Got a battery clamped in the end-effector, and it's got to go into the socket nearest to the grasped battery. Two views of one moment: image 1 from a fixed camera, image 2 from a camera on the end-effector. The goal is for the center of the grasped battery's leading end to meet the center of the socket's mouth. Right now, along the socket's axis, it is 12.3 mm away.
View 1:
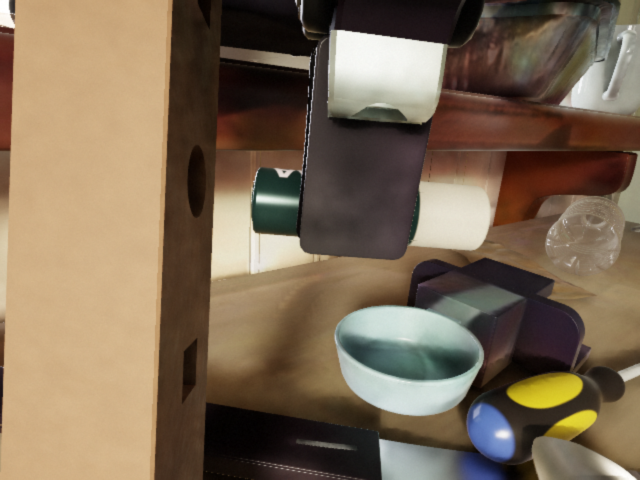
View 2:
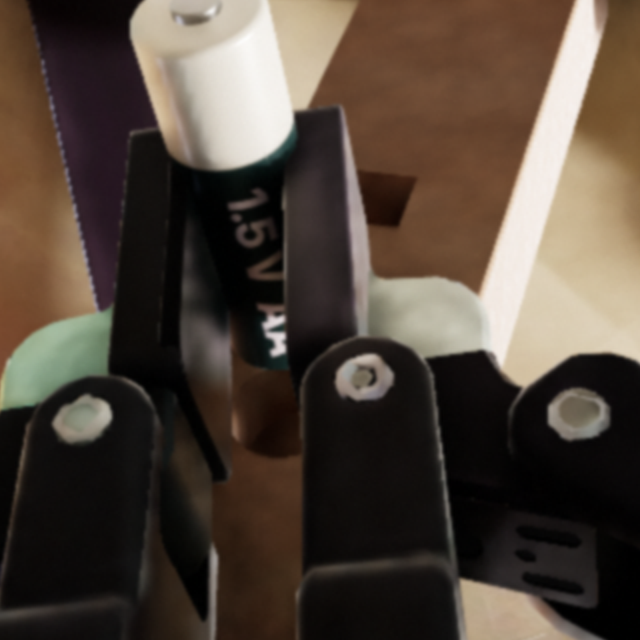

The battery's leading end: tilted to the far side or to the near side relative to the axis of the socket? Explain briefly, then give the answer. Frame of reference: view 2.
Leading end at (285, 333)
30 mm back along its center line: (236, 155)
If it were straight, that would be at (235, 162)
The difference has a component of 6.2 px to the far side
At about 5.96 px/mm, that's 6.2 / 5.96 = 1.0 mm
Its back end leans asin(1.0 / 30) = 2° that way, so its leading end points to the near side
Answer: near side
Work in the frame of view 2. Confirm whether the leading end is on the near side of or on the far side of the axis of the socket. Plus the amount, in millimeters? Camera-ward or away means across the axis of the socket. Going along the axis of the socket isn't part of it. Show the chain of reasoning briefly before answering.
View 2: leading end at (285, 333), socket at (285, 409)
View 1: leading end at (253, 200), socket at (197, 181)
Let g be the gap along the axis, d the offset away from view 2's camera, and s the offset to the right in view 2
s ≈ 2.9 mm
In view 2 it looks 9.2 mm out along the axis: 0.61 g + 0.79 d - 0.01 s = 9.2
In view 1 it looks 11.5 mm out along the axis: 0.97 g + 0.11 d - 0.22 s = 11.5
Solving: g = 12.3 mm, d = 2.2 mm
Answer: far side, 2.2 mm
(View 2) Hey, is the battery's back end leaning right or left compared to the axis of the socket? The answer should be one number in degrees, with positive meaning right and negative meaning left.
1
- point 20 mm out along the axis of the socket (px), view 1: (290, 186)
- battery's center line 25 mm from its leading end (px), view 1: (369, 209)
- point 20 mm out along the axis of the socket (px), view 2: (255, 313)
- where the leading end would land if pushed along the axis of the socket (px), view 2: (302, 390)
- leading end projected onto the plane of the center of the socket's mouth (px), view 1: (195, 197)
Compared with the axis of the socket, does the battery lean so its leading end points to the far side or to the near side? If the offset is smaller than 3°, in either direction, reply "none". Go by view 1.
none
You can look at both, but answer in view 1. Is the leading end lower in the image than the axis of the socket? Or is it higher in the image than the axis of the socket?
lower
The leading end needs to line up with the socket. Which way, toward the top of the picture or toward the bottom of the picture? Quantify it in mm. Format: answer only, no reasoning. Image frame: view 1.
up, 3.3 mm
